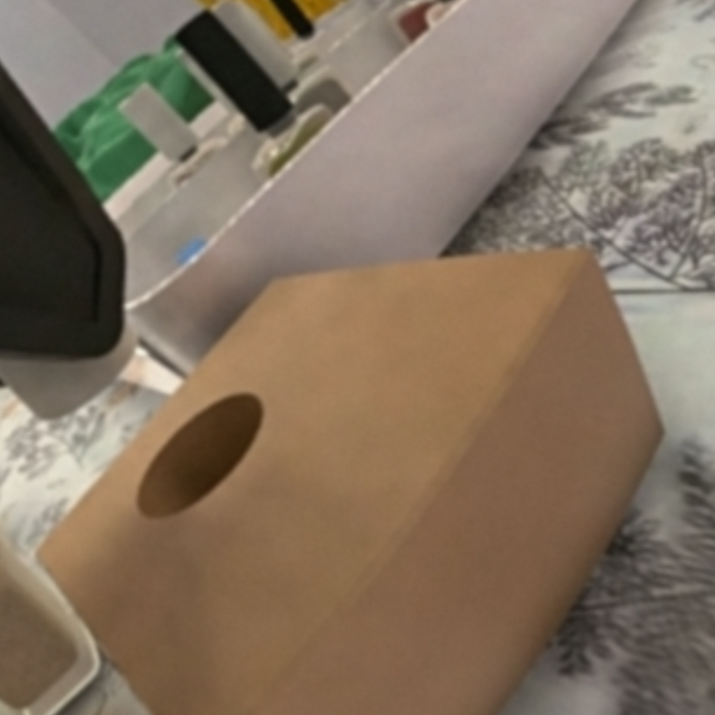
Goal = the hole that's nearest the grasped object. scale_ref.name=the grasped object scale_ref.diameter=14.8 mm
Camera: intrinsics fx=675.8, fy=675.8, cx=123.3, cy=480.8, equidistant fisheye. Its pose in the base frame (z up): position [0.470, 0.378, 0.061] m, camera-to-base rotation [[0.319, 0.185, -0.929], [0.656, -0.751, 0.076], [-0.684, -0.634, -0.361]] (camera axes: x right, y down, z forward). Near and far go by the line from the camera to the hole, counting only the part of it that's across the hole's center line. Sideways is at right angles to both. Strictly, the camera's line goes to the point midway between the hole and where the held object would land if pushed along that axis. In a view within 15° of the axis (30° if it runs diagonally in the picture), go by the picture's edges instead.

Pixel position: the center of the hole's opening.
(197, 453)
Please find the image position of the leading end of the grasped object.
(85, 374)
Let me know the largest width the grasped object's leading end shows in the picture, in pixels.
131 px
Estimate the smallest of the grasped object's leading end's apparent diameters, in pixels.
46 px
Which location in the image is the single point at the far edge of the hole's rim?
(175, 432)
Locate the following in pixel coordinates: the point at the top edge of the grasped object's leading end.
(135, 331)
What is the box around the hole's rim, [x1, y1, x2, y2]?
[136, 392, 263, 518]
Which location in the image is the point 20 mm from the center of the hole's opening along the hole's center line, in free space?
(82, 339)
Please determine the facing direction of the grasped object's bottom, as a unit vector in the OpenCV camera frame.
[0.59, 0.65, 0.49]
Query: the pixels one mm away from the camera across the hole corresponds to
3.3
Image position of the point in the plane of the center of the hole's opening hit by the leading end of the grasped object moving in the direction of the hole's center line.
(185, 471)
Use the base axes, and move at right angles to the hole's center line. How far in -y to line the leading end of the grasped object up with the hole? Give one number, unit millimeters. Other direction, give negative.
-2.8
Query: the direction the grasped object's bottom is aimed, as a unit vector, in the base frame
[-0.15, -0.06, -0.99]
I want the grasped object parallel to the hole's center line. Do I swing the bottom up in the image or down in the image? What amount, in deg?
up, 5°
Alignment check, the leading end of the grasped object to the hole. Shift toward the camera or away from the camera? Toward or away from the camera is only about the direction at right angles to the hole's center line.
away
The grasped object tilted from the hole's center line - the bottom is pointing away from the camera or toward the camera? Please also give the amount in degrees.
away, 8°
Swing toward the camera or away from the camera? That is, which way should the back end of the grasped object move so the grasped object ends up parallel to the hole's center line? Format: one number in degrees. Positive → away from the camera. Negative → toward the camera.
8
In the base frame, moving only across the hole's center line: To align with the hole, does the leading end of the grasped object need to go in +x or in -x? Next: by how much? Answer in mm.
-x, 0.9 mm
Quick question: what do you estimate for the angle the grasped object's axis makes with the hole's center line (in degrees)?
9°
